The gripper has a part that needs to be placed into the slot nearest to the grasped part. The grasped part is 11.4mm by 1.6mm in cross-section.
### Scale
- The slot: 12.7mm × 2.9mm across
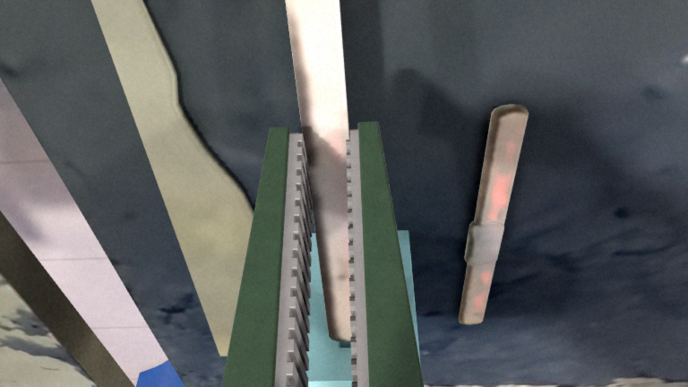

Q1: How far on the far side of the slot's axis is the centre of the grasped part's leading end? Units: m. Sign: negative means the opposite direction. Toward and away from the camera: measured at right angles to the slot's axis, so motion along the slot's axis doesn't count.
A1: 0.0006
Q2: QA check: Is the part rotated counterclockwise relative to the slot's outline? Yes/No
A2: Yes
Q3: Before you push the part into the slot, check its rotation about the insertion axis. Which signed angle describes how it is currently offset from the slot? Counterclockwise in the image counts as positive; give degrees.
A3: +3°
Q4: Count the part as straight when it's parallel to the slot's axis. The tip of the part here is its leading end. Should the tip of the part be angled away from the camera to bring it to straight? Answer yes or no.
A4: yes
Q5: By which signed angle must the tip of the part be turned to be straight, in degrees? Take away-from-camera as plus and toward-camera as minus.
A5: +11°
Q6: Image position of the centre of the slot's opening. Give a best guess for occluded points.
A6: (357, 343)
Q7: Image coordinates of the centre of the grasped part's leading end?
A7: (346, 340)
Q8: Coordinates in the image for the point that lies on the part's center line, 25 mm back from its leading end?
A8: (341, 285)
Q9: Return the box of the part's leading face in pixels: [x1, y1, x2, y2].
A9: [332, 337, 361, 343]
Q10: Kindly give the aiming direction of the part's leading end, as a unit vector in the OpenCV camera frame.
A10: [0.07, 0.81, 0.58]
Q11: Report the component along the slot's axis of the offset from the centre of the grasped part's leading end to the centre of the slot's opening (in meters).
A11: 0.0018
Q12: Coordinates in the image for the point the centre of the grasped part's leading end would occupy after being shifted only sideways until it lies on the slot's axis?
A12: (356, 340)
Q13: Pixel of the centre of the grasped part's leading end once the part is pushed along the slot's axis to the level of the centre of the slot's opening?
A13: (347, 343)
